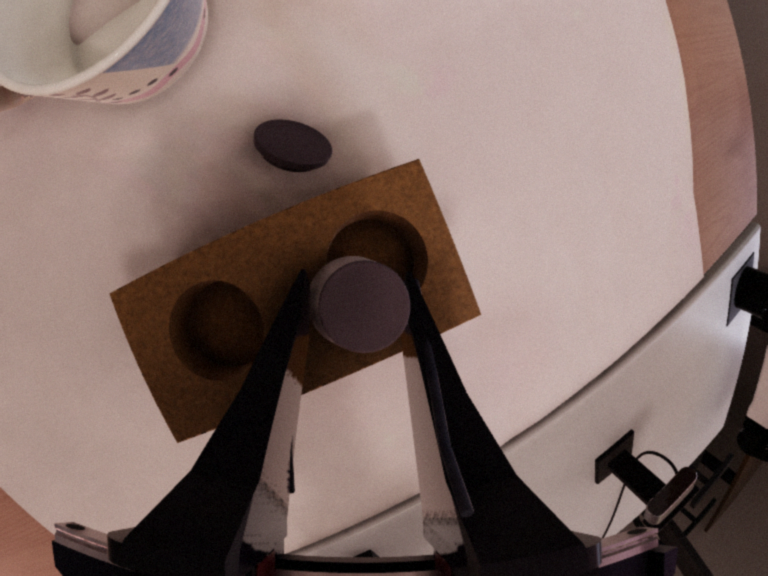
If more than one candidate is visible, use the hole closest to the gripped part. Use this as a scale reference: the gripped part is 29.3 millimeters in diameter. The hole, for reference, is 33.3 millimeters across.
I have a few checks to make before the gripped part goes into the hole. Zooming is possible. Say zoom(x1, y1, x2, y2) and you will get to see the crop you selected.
zoom(230, 130, 560, 460)
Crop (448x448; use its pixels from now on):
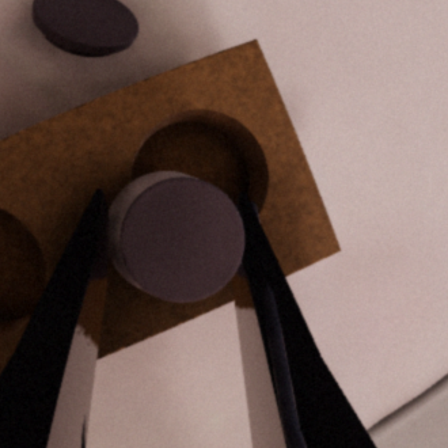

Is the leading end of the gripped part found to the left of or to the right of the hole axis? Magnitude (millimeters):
8 mm left

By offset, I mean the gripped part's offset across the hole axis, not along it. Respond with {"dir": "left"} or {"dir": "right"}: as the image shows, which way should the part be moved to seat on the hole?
{"dir": "right"}

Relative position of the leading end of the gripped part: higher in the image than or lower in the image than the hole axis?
lower

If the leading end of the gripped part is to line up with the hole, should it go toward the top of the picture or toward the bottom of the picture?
up

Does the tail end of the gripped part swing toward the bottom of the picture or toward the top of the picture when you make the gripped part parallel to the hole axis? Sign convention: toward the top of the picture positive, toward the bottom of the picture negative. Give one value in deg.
-2

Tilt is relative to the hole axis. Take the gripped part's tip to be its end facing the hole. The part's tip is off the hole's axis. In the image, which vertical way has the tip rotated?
Down
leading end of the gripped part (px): (166, 233)
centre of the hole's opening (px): (201, 178)
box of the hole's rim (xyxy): [131, 109, 268, 247]
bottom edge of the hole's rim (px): (201, 248)
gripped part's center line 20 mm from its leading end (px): (175, 236)
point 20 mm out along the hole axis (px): (215, 174)
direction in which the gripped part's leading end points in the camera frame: [-0.16, 0.00, 0.99]

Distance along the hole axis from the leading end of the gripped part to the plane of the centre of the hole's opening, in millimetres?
Hard to tell from nearly end-on: about 0 to 8 mm. A side view would settle it.
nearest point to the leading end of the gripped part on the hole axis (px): (201, 178)
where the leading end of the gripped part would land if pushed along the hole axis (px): (166, 233)
